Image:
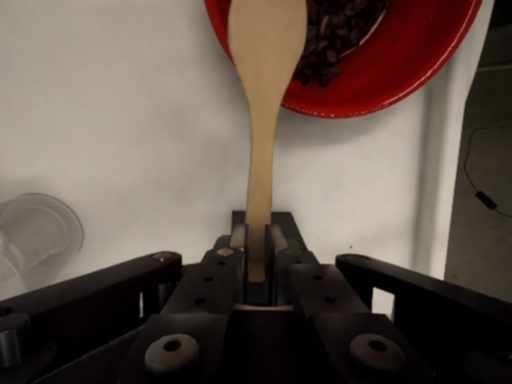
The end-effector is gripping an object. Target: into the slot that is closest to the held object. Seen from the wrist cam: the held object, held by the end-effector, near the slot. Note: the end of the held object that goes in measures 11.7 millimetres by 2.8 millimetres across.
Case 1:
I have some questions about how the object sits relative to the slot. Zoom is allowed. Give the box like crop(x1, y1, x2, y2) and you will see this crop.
crop(200, 190, 340, 330)
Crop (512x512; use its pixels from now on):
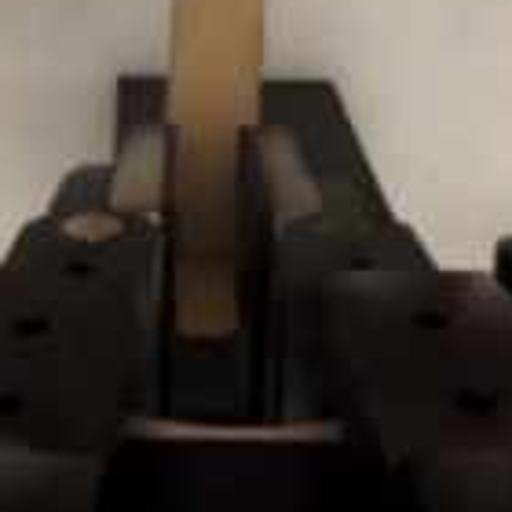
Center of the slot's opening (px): [223, 425]
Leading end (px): [204, 334]
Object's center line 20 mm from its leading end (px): [210, 199]
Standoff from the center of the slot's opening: 10.6 mm
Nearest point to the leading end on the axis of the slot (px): [227, 357]
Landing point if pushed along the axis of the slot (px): [200, 400]

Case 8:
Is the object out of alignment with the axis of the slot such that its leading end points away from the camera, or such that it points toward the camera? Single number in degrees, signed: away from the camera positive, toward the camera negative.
-1

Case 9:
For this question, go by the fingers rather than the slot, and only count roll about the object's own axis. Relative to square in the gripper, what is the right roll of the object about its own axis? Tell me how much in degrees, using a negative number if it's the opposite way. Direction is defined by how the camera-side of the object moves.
-1

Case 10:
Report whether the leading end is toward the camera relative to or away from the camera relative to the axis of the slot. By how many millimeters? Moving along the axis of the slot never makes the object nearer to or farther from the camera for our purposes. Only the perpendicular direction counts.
4.7 mm away

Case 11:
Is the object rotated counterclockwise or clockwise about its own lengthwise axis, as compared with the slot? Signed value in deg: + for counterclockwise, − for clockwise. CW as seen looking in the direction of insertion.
-4
